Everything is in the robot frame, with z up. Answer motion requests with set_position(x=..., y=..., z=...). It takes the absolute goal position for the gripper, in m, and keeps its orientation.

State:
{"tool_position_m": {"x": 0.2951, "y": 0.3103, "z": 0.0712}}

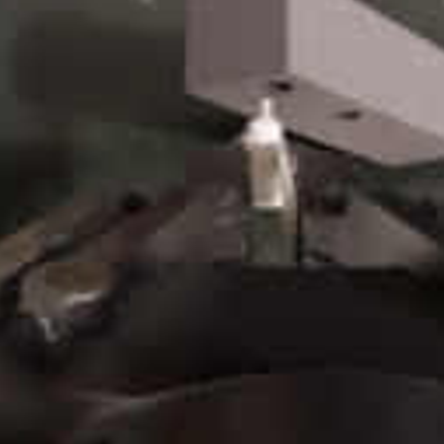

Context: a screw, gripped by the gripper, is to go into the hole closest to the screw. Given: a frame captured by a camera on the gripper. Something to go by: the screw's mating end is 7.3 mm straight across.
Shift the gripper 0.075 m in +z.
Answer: set_position(x=0.2951, y=0.3103, z=0.1462)
